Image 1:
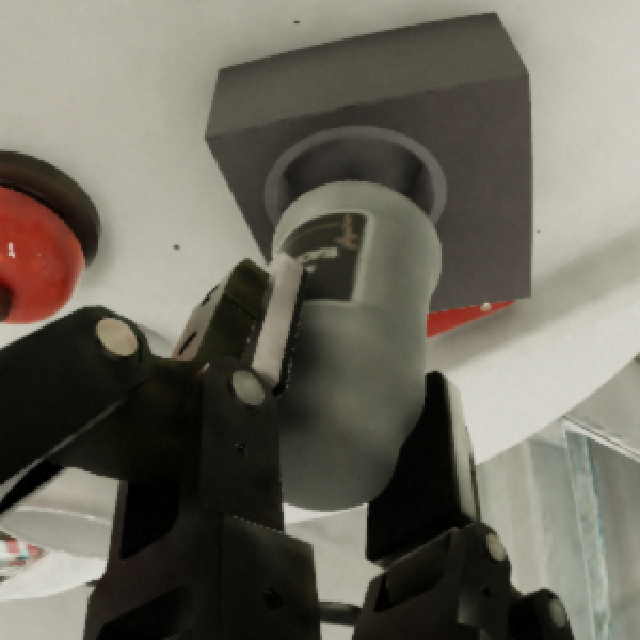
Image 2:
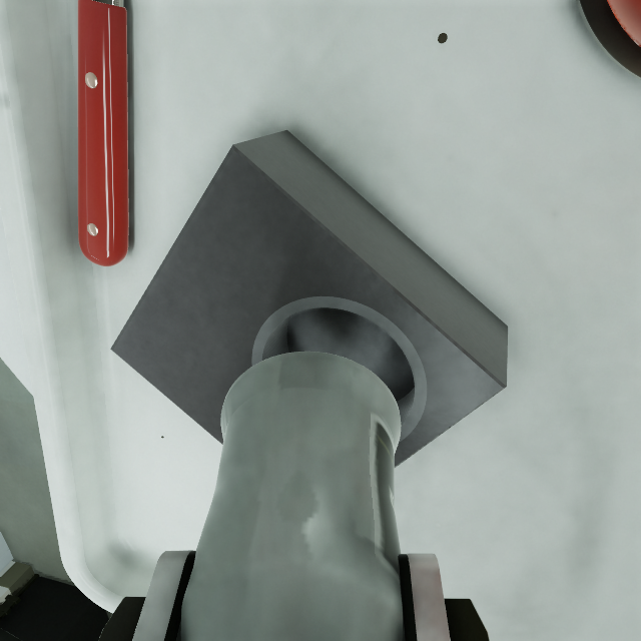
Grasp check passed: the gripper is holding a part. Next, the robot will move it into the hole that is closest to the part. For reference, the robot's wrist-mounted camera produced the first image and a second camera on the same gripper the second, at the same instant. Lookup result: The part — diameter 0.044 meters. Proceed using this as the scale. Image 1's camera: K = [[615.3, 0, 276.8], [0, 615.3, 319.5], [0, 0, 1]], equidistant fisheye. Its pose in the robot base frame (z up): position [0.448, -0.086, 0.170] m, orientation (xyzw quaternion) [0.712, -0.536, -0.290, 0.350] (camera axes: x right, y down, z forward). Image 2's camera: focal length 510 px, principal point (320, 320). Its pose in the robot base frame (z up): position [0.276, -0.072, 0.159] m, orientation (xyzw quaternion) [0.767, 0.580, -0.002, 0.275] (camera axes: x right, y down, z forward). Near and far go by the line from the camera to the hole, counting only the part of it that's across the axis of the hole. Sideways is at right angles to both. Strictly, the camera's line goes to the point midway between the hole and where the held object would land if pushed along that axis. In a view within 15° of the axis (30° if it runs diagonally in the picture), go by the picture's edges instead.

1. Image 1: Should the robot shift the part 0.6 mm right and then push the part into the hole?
Not yet. Swing the part's tail end 8° right and 15° away from the camera, pivoting on its leading end. Then make that move, and slide it straight in.
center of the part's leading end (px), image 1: (357, 254)
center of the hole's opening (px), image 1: (355, 199)
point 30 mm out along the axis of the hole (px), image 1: (361, 281)
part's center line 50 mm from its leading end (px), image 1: (329, 392)
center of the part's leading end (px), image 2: (311, 421)
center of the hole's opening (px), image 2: (334, 380)
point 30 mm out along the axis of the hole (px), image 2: (296, 447)
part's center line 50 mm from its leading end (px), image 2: (293, 629)
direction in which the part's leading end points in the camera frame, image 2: [0.04, -0.53, 0.85]
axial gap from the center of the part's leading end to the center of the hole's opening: 20.6 mm
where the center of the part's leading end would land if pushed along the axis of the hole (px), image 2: (335, 378)
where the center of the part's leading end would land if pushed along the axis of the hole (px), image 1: (353, 201)
